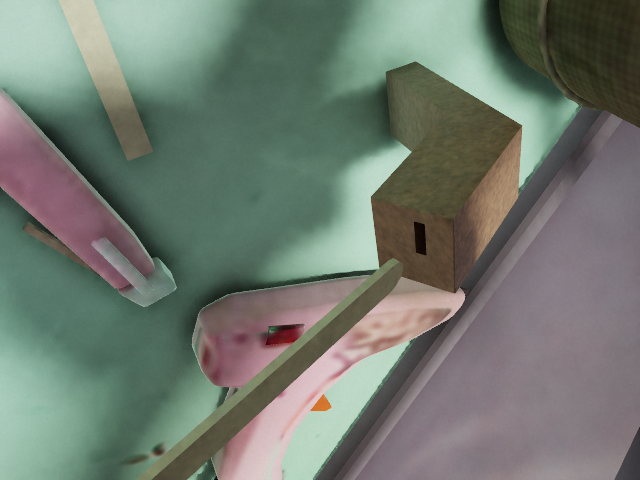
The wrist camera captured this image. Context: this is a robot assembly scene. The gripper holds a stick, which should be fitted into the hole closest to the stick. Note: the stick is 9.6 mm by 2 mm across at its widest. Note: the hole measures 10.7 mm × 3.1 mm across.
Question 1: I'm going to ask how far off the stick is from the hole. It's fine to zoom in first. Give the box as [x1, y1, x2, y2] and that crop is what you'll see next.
[240, 180, 460, 400]
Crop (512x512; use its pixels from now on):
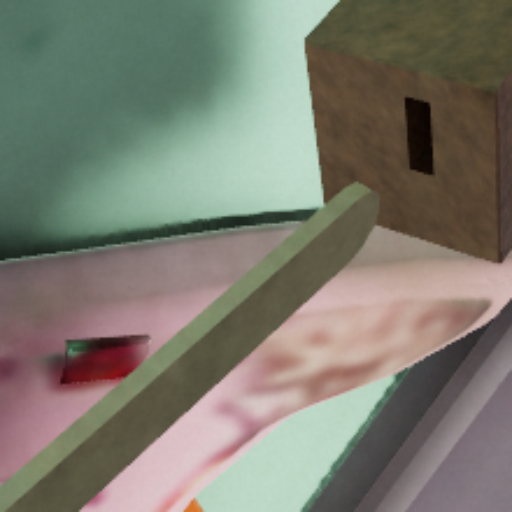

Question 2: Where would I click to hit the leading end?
(372, 203)

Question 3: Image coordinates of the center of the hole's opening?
(419, 136)

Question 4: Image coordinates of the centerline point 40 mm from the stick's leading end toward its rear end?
(114, 433)

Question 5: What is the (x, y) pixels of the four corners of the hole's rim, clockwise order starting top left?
(404, 96), (430, 102), (434, 176), (409, 168)

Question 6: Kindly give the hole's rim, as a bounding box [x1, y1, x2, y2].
[404, 96, 434, 176]

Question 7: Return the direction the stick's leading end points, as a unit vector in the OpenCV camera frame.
[0.65, -0.49, 0.58]

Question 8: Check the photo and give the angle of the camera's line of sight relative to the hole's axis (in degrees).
48°

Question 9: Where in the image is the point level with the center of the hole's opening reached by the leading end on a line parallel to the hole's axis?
(430, 127)

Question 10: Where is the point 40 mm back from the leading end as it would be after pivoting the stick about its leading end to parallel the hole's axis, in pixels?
(159, 480)

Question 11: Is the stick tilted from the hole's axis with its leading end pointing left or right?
right

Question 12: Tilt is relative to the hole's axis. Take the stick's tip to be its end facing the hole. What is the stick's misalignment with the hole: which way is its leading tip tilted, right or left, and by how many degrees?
Right, 8 degrees

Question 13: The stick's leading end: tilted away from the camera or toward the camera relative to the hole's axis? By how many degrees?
away, 1°

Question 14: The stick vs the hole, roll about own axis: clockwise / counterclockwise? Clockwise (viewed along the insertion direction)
clockwise

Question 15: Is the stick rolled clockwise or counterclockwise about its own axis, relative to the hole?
clockwise

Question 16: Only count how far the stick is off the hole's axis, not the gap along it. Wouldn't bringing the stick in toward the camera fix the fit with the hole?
No

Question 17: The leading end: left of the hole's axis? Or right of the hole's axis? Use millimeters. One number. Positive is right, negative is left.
0
